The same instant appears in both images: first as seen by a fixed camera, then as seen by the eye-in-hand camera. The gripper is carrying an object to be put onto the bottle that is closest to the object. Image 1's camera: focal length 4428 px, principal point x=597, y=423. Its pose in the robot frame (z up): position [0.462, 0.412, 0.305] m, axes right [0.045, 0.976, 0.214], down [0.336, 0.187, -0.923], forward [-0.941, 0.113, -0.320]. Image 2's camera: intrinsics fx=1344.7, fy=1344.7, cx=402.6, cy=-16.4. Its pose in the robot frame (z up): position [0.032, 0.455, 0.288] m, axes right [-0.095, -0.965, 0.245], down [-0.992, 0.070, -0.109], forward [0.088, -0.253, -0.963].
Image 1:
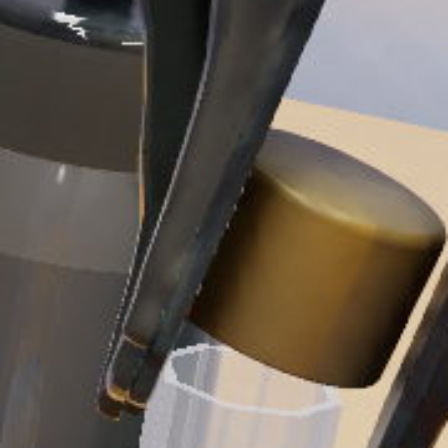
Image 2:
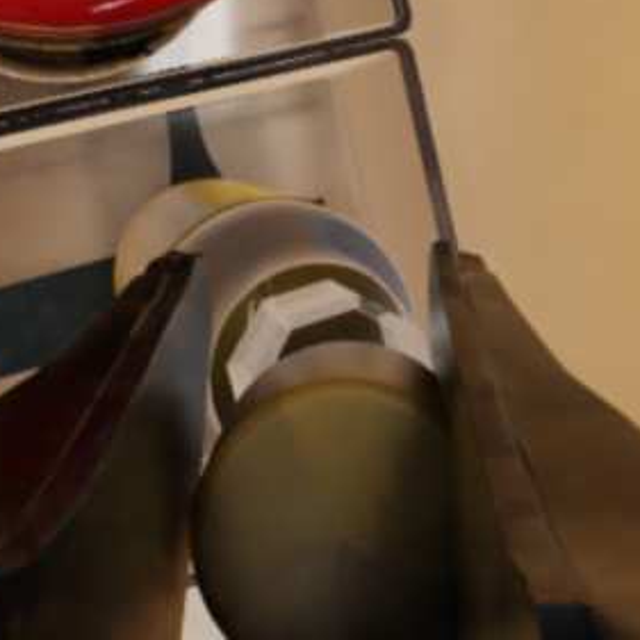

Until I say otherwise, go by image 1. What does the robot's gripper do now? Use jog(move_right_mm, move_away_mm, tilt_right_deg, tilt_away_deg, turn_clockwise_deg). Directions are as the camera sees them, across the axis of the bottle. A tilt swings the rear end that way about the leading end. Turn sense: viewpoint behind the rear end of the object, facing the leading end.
jog(-1.0, -6.9, -13, -2, 0)
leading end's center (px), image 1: x=268, y=329
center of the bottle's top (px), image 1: x=249, y=379
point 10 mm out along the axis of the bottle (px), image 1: x=266, y=294
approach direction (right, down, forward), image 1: [-0.21, 0.92, 0.32]
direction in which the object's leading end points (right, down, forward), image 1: [-0.43, 0.86, 0.27]
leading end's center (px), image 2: x=347, y=475
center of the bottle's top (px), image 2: x=345, y=397
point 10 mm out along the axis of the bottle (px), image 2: x=366, y=416
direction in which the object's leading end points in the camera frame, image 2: [-0.02, 0.07, 1.00]
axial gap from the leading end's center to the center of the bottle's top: 3.8 mm
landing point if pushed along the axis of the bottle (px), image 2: x=339, y=466
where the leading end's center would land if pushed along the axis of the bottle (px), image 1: x=262, y=361
